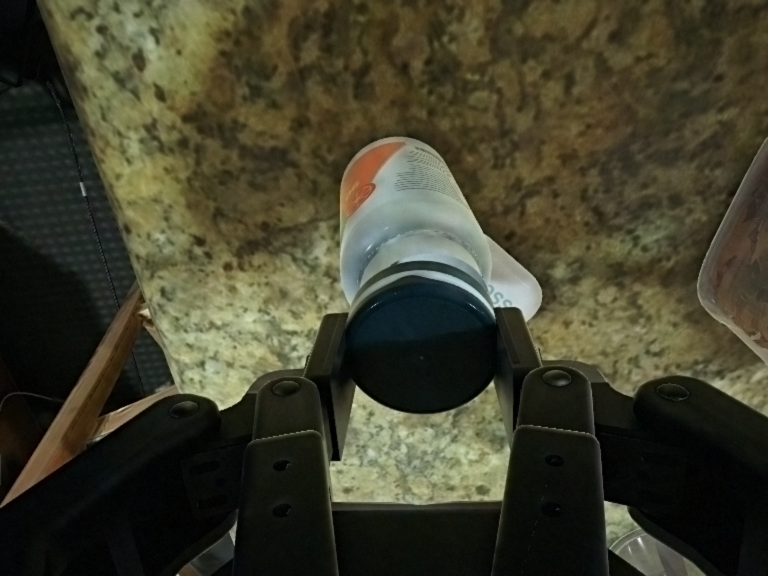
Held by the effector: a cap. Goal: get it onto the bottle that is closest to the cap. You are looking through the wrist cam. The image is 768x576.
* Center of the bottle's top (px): [426, 312]
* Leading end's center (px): [421, 325]
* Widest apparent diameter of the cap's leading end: 148 px
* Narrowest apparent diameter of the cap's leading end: 123 px
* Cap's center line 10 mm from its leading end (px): [421, 347]
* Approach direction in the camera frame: [-0.06, -0.50, 0.86]
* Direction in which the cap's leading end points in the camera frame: [0.06, -0.50, 0.87]
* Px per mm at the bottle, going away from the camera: 2.8
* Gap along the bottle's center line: 10.8 mm
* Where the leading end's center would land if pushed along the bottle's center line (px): [417, 304]
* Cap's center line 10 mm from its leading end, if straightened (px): [426, 347]
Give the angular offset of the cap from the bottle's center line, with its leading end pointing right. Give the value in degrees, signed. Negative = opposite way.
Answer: 6
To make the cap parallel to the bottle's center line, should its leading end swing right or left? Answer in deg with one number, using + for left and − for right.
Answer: 6
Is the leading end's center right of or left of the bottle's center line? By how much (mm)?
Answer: Left, 2.1 mm
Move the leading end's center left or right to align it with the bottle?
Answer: Right
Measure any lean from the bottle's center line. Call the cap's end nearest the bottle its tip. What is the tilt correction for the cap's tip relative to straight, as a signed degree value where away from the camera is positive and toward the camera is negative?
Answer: -2°
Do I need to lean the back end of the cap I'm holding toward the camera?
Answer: No.
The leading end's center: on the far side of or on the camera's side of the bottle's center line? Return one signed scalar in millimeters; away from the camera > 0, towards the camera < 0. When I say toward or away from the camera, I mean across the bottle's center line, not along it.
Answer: -3.2
